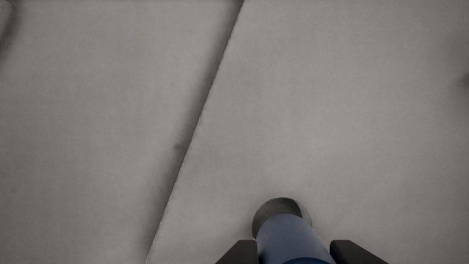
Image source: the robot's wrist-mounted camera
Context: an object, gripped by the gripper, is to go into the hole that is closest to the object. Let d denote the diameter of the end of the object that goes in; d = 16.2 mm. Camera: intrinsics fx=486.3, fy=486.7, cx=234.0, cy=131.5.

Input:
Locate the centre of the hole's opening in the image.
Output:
(282, 227)
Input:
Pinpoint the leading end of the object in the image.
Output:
(286, 243)
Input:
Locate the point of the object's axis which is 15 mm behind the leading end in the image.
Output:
(290, 256)
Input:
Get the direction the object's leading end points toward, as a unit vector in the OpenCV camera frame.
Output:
[0.04, 0.03, 1.00]
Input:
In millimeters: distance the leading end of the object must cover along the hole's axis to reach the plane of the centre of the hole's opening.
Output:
Can't tell exactly when looking along the axis: roughly 0 to 9 mm. A look from the side would help.
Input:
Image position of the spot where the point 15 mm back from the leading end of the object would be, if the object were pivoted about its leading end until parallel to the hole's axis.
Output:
(296, 255)
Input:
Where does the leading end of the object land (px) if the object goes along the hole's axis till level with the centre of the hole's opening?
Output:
(283, 240)
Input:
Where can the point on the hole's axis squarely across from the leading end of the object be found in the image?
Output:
(284, 230)
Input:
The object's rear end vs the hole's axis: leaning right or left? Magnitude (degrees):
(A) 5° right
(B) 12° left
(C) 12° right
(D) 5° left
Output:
D
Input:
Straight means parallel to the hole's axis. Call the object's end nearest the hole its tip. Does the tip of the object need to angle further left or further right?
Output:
Further left
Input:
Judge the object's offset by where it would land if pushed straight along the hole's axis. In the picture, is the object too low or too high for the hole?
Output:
It's too low in the picture.
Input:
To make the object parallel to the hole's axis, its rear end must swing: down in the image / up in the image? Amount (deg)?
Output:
1° up
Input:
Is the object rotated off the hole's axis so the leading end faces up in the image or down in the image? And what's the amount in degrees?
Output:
1° up
